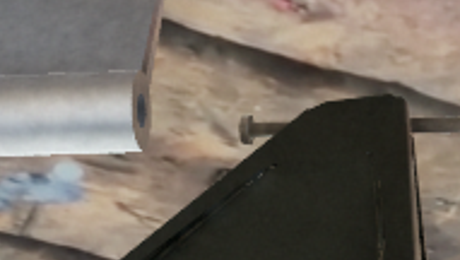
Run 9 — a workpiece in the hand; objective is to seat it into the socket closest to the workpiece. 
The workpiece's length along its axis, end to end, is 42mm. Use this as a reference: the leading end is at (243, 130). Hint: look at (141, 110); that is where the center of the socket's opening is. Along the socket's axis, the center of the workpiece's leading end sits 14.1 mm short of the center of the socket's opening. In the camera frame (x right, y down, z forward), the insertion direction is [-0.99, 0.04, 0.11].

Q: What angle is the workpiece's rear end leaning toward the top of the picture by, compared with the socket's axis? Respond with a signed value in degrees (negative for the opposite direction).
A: 0
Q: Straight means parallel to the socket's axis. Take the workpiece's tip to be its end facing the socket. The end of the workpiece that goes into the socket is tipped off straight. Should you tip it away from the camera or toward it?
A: toward
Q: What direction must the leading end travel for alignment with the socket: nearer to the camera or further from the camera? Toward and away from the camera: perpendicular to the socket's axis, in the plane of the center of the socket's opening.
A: further
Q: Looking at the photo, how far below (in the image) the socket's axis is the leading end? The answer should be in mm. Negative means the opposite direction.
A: 3.0
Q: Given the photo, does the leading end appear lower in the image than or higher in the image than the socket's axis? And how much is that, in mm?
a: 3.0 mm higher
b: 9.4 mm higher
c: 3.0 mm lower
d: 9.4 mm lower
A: c
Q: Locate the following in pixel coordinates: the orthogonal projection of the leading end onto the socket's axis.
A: (246, 106)
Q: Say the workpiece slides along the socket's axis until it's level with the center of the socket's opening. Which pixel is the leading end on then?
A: (136, 133)
